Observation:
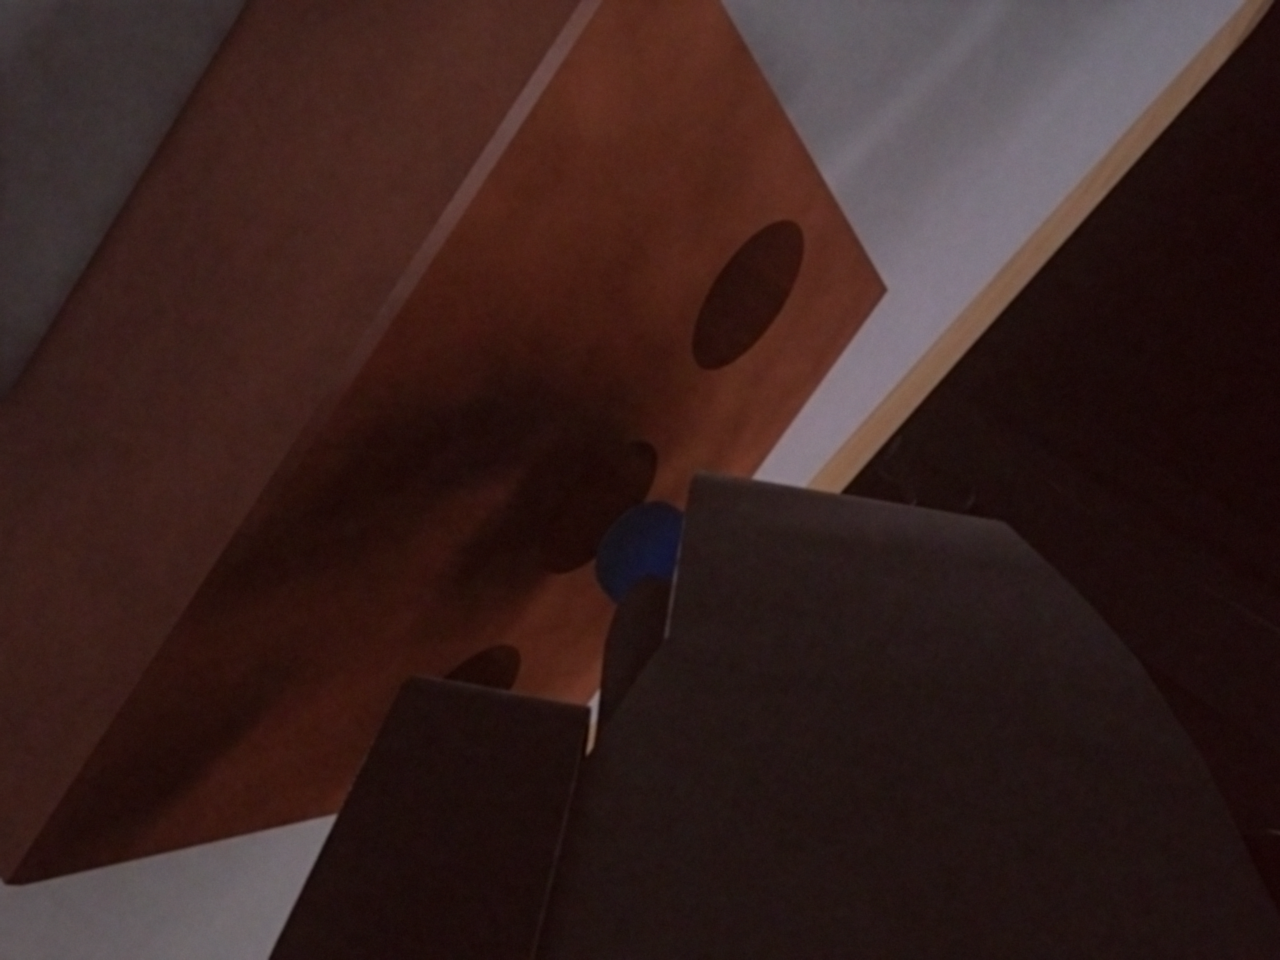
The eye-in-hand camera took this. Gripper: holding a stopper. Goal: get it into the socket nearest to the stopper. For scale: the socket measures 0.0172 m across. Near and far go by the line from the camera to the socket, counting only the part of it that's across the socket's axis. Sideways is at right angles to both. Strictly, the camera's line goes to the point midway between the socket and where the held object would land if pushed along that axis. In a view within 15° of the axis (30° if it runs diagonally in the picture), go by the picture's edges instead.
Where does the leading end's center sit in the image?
(632, 543)
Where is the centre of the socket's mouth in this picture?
(600, 508)
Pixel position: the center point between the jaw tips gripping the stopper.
(728, 587)
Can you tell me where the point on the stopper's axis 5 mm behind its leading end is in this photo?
(664, 569)
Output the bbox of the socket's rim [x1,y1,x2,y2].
[539, 440, 657, 574]
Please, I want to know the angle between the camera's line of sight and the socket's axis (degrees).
65
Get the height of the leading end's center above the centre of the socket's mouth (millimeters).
4.6
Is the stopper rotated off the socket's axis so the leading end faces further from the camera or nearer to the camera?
further
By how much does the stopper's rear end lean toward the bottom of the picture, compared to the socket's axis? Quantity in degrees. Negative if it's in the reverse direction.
-1
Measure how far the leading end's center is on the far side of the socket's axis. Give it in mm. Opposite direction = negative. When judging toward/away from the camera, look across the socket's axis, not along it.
1.6
